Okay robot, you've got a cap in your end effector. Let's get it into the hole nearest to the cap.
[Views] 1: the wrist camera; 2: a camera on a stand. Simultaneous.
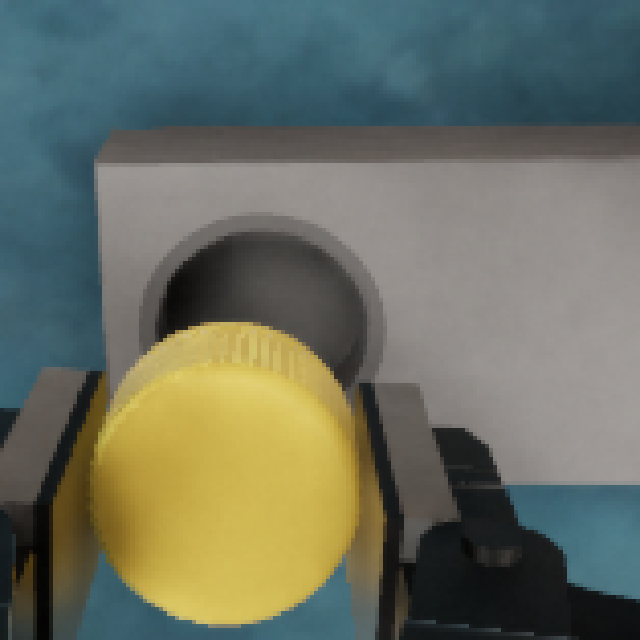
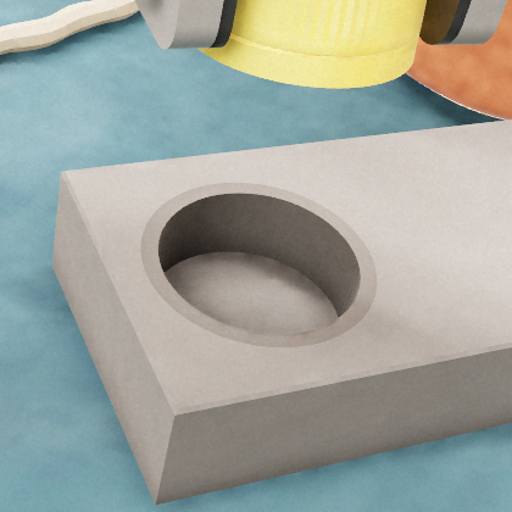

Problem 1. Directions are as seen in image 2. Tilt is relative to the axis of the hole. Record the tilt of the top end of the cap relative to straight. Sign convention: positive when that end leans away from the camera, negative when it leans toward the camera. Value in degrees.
9°
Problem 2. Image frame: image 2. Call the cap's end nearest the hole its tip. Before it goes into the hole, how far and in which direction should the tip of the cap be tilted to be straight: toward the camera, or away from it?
9° away from the camera
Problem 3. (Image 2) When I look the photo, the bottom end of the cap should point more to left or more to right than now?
left
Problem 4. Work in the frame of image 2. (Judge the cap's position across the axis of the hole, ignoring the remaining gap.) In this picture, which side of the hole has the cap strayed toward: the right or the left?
It has strayed toward the left.
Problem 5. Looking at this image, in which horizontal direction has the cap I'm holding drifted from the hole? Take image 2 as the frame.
To the left.
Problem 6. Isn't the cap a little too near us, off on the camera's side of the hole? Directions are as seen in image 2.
Yes
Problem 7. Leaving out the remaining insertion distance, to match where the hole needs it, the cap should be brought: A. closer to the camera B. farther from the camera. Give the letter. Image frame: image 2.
B
